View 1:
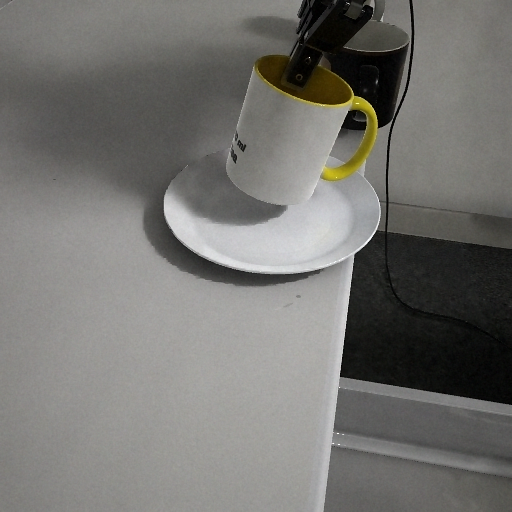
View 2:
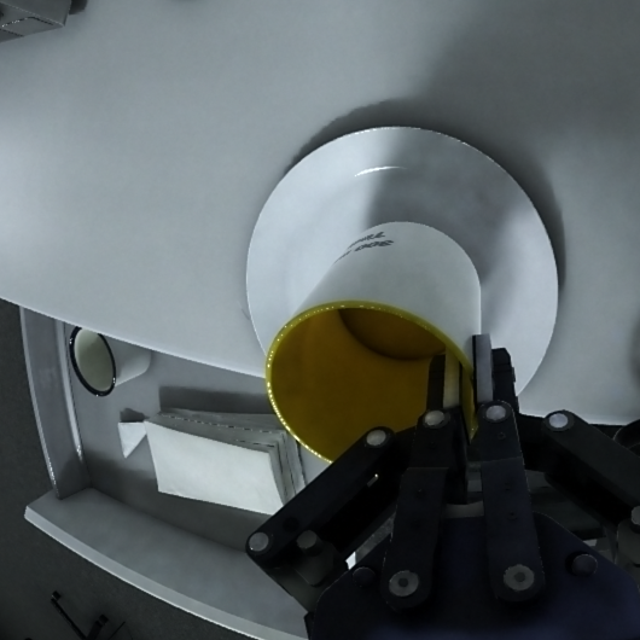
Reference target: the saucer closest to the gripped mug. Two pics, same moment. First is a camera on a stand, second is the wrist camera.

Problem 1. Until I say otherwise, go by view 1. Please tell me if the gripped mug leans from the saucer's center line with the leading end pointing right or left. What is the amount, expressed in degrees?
left, 15 degrees

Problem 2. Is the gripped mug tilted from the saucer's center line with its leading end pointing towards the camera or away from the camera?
towards

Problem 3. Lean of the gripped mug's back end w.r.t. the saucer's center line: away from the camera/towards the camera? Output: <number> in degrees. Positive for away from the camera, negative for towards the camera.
+2

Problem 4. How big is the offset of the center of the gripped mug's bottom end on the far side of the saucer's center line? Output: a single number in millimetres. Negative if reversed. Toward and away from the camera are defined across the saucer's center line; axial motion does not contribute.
+11.7

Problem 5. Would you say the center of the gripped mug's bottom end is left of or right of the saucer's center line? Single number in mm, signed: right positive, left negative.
-3.4

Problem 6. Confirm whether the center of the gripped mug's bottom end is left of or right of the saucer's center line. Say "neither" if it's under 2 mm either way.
left
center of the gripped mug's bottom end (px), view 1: (269, 178)
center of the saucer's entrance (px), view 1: (272, 199)
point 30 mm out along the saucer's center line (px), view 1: (273, 170)
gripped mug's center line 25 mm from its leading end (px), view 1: (278, 154)
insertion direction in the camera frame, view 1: [-0.02, 0.75, 0.66]
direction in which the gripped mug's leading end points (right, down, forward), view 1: [-0.28, 0.74, 0.61]
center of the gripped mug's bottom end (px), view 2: (406, 292)
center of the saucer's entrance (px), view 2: (391, 294)
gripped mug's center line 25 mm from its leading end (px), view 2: (398, 313)
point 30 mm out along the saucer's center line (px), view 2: (377, 304)
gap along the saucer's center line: 14.1 mm
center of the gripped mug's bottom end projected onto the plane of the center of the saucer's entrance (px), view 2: (411, 287)
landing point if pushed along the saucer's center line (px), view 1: (268, 191)

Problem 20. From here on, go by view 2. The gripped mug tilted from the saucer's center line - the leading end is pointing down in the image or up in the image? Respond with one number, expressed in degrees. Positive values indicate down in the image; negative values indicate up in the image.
-15

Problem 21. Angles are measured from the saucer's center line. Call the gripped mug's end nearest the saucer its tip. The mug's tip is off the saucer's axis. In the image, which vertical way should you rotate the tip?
Down

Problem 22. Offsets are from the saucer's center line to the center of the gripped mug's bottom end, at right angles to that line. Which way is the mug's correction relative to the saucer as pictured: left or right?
Left

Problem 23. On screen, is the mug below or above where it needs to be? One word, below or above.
above

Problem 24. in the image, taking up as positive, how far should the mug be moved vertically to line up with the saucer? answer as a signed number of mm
-4.0 mm
